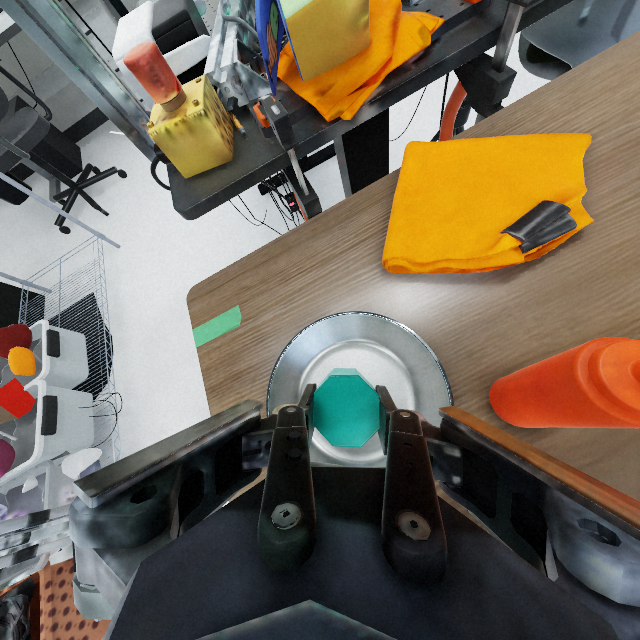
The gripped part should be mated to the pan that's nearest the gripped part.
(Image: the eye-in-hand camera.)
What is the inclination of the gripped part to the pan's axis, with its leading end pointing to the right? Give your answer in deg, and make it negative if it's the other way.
-8
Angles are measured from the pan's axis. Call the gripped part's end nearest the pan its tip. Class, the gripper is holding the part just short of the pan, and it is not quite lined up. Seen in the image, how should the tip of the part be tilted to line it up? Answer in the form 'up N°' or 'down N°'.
down 14°
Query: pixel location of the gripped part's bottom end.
(345, 394)
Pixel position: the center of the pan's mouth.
(350, 396)
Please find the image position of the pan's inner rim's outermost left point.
(269, 397)
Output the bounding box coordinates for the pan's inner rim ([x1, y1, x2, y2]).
[269, 314, 449, 504]
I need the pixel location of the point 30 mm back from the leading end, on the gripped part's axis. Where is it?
(346, 405)
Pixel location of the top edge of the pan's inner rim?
(347, 314)
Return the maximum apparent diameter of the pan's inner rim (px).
192 px
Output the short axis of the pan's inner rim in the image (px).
177 px
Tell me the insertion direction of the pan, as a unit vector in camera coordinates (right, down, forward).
[0.26, 0.33, 0.91]
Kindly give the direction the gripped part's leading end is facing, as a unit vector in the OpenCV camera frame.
[0.10, 0.10, 0.99]
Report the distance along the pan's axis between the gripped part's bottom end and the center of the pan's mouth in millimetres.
Unclear from nearly end-on: probably 0 to 14 mm. A side view would settle it.
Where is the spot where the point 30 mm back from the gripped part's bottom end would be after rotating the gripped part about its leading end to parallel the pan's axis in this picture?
(337, 392)
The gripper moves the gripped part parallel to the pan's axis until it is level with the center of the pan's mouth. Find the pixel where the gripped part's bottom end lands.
(347, 395)
